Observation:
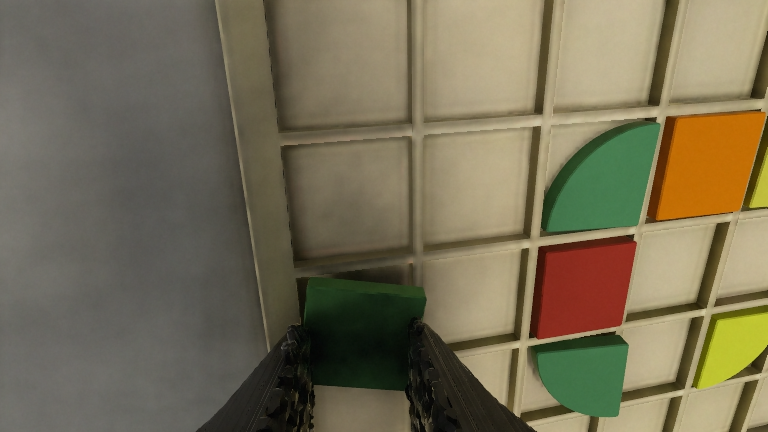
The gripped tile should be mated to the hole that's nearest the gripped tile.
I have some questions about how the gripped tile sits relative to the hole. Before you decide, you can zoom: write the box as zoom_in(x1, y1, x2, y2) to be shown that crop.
zoom_in(260, 192, 500, 432)
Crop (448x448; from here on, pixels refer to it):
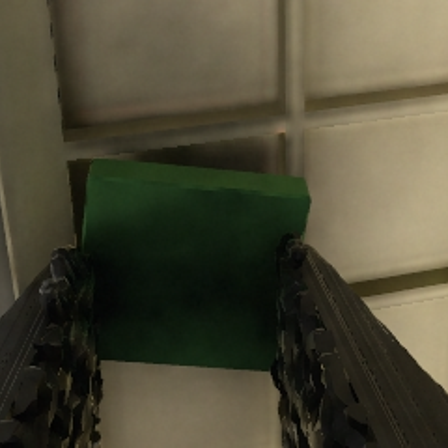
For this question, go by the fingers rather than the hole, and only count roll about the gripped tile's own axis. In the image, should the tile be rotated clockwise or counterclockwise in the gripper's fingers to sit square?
counterclockwise
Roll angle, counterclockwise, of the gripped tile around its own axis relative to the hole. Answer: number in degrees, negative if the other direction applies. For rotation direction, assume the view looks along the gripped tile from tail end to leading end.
-9.9
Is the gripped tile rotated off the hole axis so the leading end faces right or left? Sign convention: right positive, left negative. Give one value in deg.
+8.1
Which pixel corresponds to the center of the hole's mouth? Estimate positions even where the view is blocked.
(183, 241)
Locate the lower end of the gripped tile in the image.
(188, 257)
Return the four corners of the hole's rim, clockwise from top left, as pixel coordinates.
(63, 158), (286, 131), (288, 312), (86, 345)
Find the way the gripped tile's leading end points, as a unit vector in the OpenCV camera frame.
[-0.06, -0.34, 0.94]
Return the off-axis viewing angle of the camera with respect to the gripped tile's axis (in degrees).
35.5°
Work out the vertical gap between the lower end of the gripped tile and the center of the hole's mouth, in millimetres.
3 mm
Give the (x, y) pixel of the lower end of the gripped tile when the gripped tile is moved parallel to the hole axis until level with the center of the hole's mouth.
(184, 243)
